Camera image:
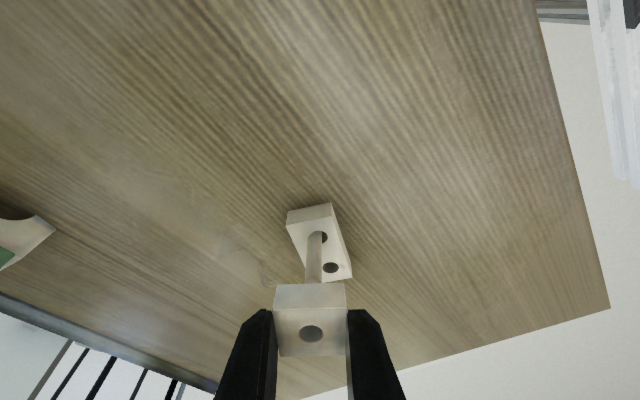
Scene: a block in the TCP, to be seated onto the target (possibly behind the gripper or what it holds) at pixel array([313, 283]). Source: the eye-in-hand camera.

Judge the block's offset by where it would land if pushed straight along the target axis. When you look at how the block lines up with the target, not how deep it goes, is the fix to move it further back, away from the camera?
Yes
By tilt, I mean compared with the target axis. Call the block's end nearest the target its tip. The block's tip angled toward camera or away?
away
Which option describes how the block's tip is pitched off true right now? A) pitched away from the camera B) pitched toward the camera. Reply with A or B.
A
